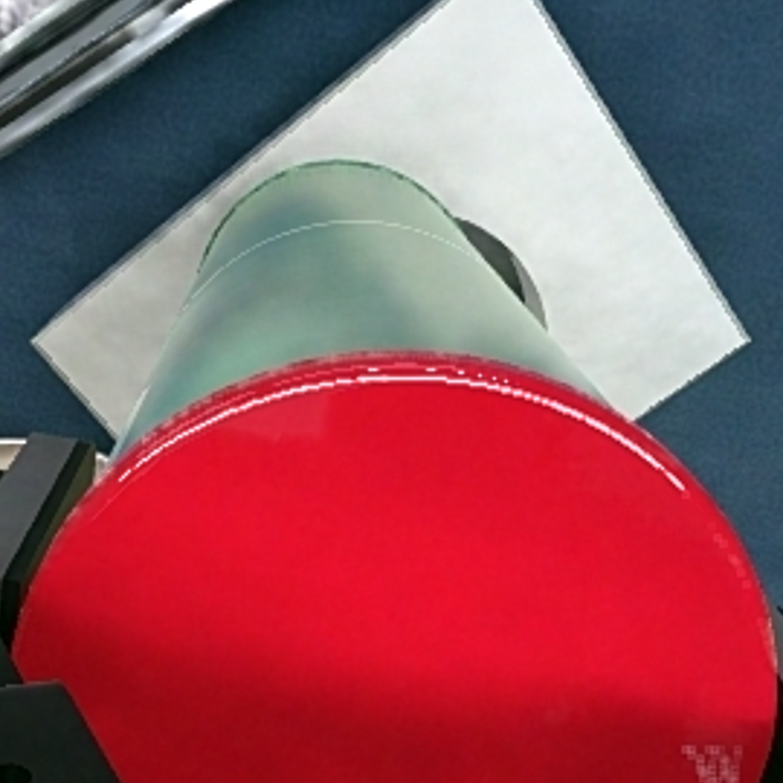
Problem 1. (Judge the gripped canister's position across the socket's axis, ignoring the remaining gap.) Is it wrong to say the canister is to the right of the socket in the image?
Yes
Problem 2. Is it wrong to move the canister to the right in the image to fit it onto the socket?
No
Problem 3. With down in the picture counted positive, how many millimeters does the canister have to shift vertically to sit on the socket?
13.8 mm
